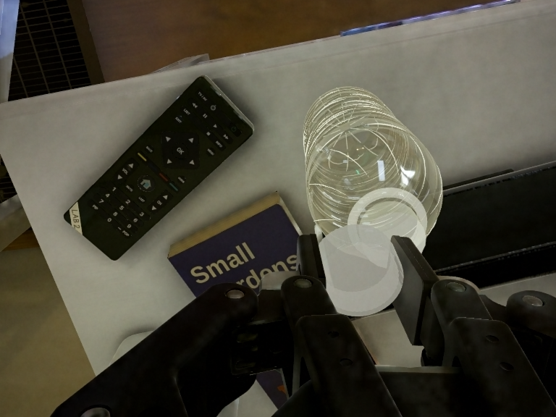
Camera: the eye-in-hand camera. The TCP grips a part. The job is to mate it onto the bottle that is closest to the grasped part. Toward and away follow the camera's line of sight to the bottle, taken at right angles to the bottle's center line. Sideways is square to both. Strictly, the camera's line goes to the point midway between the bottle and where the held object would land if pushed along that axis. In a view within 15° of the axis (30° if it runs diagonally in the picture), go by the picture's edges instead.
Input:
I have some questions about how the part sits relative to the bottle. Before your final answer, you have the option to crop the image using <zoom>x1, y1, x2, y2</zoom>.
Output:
<zoom>220, 120, 460, 360</zoom>
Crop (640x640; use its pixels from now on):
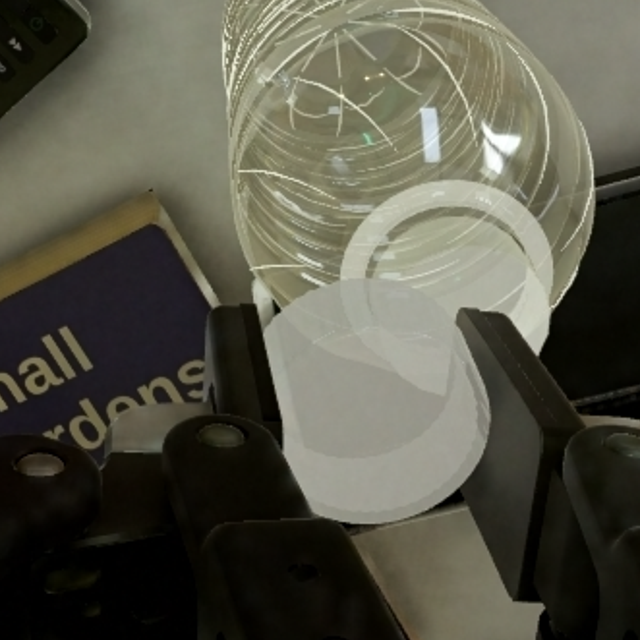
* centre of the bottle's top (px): (464, 323)
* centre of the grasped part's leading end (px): (358, 376)
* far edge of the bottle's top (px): (486, 393)
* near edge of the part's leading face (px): (325, 283)
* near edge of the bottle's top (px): (441, 250)
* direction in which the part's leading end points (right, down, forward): [0.00, -0.40, 0.92]
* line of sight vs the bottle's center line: 29°
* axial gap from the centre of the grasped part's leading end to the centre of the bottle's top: 13.6 mm
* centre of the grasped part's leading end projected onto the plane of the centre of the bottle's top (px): (347, 329)
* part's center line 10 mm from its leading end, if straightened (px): (367, 416)

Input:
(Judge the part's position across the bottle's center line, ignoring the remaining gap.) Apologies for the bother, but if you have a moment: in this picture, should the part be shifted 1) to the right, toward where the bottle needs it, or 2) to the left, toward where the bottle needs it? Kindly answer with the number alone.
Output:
1

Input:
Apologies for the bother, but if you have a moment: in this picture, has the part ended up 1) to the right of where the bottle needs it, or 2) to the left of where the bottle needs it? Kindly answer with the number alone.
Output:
2

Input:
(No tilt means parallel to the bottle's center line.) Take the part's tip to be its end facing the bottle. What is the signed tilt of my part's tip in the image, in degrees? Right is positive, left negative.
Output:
-2°

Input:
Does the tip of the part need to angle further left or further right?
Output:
Further right

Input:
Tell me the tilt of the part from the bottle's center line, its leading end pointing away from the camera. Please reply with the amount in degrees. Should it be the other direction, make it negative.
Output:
-1
